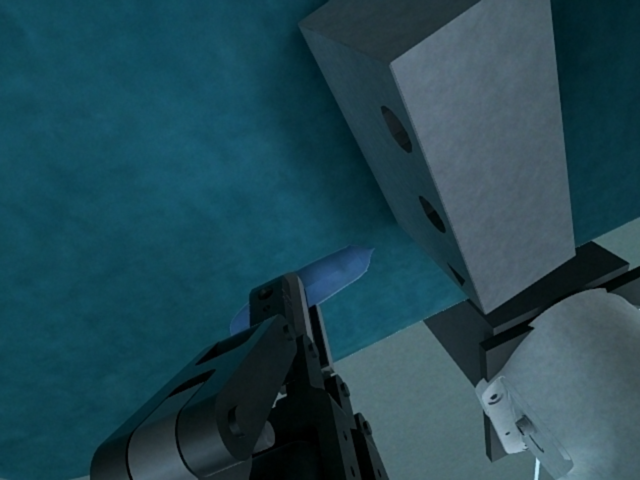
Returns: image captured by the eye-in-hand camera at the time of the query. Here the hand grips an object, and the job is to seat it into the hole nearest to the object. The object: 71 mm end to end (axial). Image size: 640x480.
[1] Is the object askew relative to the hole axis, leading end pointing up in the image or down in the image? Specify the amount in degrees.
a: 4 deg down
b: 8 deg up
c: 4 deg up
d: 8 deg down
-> a

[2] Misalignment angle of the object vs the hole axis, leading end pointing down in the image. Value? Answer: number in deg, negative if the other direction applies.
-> 4

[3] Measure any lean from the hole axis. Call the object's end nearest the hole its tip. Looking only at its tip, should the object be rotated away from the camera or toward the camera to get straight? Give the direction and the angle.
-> Toward the camera, 3°

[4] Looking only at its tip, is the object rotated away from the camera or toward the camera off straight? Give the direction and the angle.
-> Away from the camera, 3°

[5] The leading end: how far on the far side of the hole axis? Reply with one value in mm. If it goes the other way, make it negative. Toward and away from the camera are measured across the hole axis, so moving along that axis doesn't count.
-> 4.4

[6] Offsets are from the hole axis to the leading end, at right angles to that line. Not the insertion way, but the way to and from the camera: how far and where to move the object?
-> 4.4 mm closer to the camera
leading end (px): (375, 247)
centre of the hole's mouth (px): (431, 214)
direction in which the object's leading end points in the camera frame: [0.86, -0.50, 0.02]
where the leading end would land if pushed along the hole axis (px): (427, 212)
